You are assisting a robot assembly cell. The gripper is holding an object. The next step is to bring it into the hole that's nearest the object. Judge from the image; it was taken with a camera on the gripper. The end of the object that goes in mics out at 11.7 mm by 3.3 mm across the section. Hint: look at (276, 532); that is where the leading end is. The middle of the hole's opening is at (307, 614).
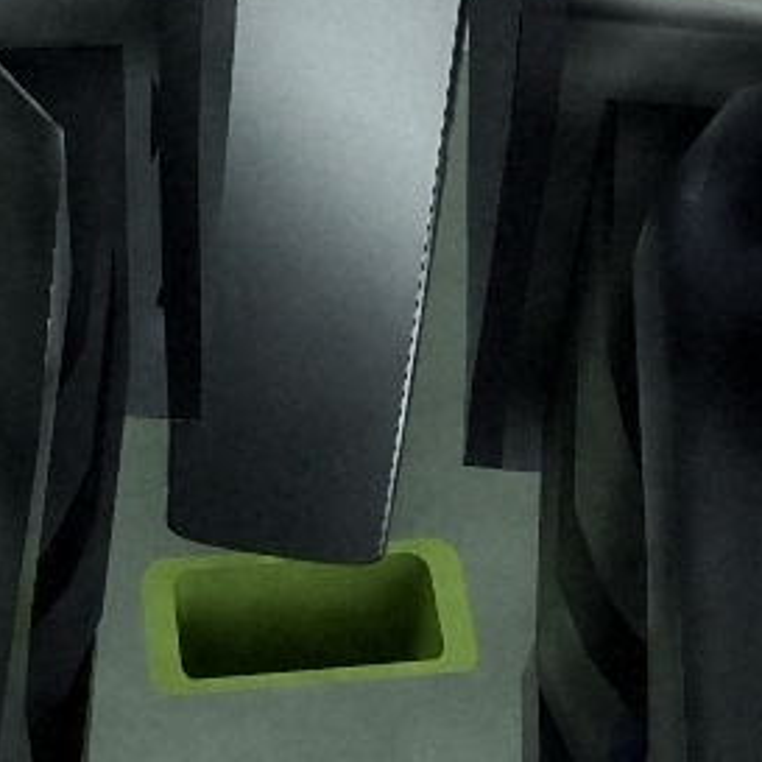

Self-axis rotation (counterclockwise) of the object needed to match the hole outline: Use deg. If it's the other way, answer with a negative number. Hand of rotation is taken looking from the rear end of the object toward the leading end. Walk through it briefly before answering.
Across its leading end, its midline runs from (167, 516) to (386, 548)
Matched to the hole, that would run from (167, 538) to (385, 525)
So it's rolled about 14° clockwise
Final answer: 14

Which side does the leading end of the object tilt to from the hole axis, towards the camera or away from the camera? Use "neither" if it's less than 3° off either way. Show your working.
If it were straight, the object would be seen about 32° from end-on
It's seen about 36° from end-on
Its rear end leans 36 - 32 = 4° away from the camera, so its leading end points towards the camera
Final answer: Towards

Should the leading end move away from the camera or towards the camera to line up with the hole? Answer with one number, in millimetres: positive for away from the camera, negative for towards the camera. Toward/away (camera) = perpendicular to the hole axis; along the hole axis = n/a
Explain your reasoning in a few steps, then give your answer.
Leading end at (276, 532), hole at (307, 614)
Gap along the axis ≈ 23.7 mm
Pushed straight in, it lands at (262, 757)
Its miss has a component of 146.2 px towards the camera
Scale that way ≈ 15.46 px/mm
Offset = 146.2 / 15.46 = 9.5 mm
Final answer: 9.5

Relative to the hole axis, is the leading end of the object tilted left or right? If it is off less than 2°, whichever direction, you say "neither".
neither
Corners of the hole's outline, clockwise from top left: (171, 571), (426, 551), (446, 659), (182, 680)
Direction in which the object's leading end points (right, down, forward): [-0.03, 0.76, 0.65]
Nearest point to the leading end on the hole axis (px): (326, 382)
